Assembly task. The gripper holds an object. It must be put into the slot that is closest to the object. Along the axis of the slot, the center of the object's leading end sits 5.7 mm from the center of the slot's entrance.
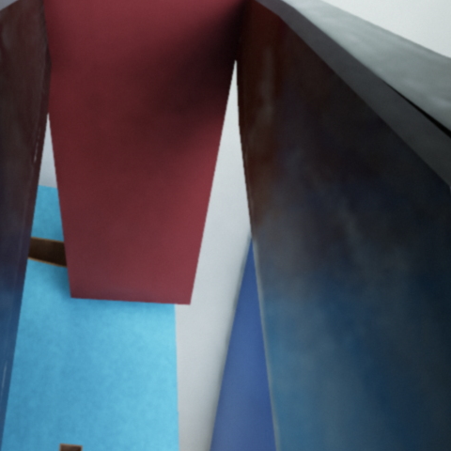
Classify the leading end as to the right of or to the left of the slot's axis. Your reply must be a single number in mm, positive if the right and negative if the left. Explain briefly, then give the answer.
Leading end at (130, 294), slot at (84, 257)
Gap along the axis ≈ 5.7 mm
Pushed straight in, it lands at (124, 302)
Its miss has a component of 40.2 px to the right
Scale that way ≈ 4.03 px/mm
Offset = 40.2 / 4.03 = 10.0 mm
So: 10.0

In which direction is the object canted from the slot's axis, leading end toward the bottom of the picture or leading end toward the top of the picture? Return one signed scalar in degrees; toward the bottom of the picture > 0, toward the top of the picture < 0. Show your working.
Leading end at (130, 294)
50 mm back along its center line: (132, 157)
If it were straight, that would be at (210, 187)
The difference has a component of 26.0 px toward the top of the picture
At about 4.99 px/mm, that's 26.0 / 4.99 = 5.2 mm
Its tail end leans asin(5.2 / 50) = 6° that way, so its leading end points toward the bottom of the picture
So: 6

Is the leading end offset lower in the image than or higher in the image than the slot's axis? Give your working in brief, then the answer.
Leading end at (130, 294), slot at (84, 257)
Gap along the axis ≈ 5.7 mm
Pushed straight in, it lands at (124, 302)
Its miss has a component of 41.7 px toward the bottom of the picture
Scale that way ≈ 3.98 px/mm
Offset = 41.7 / 3.98 = 10.5 mm
So: lower

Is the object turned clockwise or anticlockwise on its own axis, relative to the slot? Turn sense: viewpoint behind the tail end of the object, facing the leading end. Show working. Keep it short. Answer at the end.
Across its leading end, its midline runs from (71, 290) to (190, 297)
Matched to the slot, that would run from (71, 292) to (189, 295)
So it's rolled about 2° clockwise
So: clockwise
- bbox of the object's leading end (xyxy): [70, 282, 190, 305]
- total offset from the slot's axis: 14.5 mm
